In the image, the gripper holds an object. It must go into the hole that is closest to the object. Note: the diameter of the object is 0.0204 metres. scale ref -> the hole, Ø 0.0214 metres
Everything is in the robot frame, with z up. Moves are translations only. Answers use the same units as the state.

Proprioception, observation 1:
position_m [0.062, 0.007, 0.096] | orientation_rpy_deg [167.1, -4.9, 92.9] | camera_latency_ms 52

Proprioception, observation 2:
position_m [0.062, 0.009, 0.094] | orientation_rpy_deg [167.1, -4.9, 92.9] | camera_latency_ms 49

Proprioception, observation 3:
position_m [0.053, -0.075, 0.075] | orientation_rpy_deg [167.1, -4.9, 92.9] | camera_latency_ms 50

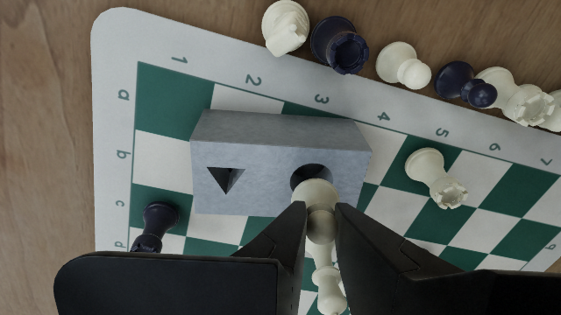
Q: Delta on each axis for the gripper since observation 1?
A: [-0.009, -0.082, -0.021]
